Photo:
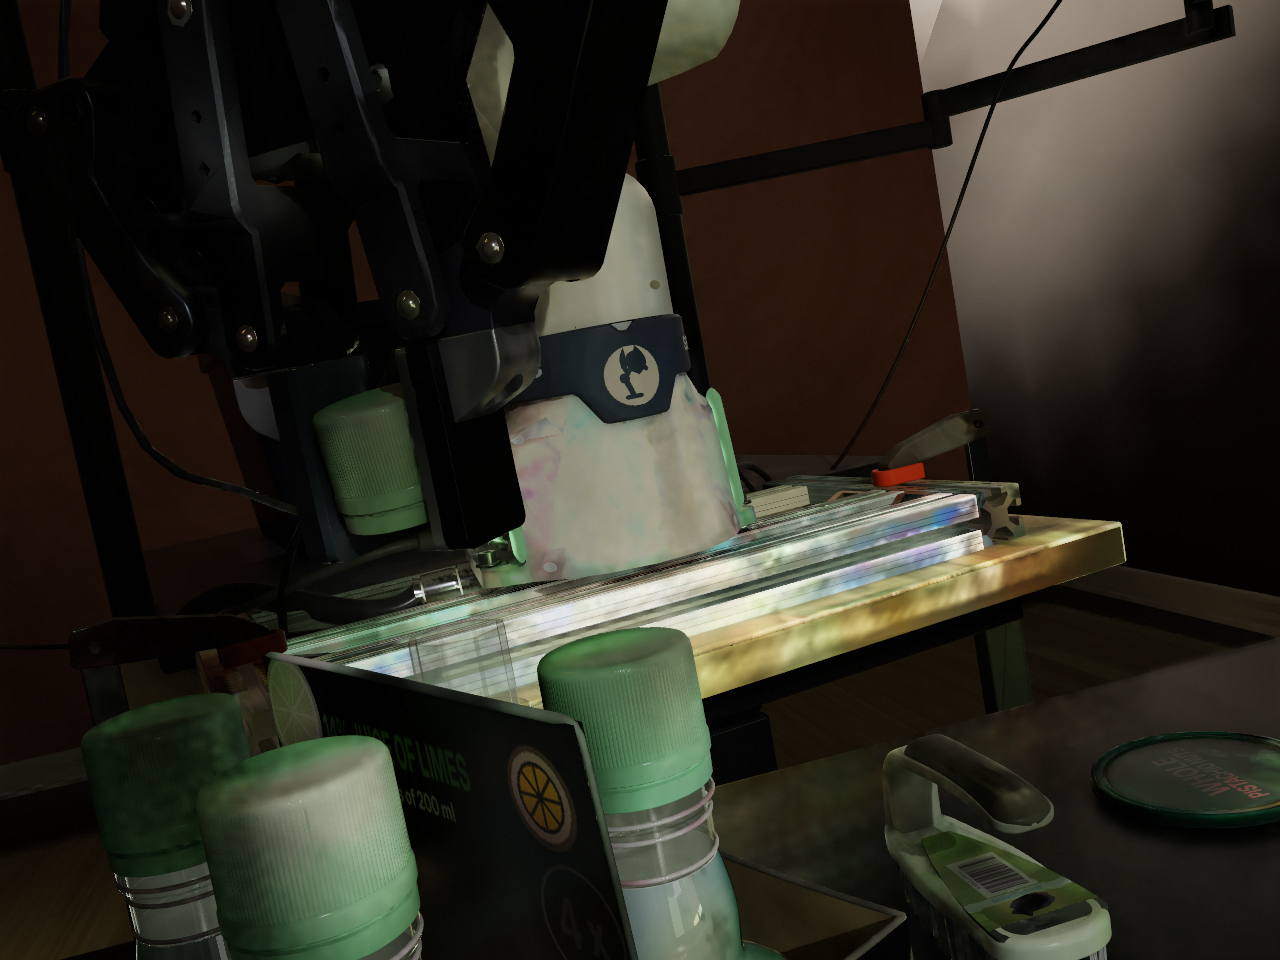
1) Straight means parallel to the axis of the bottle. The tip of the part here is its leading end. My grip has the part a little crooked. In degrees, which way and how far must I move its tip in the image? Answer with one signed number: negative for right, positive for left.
6°
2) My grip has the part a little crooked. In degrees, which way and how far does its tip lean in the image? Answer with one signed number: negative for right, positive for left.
-6°
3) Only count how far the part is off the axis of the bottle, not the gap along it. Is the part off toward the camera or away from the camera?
toward the camera
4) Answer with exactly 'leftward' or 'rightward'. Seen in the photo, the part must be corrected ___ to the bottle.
rightward
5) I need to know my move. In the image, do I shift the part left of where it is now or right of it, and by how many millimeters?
Right of it, 3.7 mm
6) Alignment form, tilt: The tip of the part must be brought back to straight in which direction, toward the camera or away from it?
The tip must be brought back 9° toward the camera.
